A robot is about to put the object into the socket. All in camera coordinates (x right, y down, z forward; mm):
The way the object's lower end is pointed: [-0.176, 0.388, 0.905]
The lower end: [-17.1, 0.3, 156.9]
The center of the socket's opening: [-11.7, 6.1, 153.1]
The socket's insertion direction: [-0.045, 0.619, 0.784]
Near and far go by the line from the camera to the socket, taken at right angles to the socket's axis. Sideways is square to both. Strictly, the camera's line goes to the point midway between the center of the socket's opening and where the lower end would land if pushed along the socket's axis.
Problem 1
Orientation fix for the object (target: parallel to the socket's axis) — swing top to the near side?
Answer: No

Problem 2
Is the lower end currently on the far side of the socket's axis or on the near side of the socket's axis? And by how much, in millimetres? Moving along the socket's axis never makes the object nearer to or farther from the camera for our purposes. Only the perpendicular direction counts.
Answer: Far side, 7.3 mm

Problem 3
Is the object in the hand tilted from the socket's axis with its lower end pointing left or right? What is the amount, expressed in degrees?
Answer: Left, 6 degrees

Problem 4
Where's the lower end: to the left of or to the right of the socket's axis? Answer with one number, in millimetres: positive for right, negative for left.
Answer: -4.7
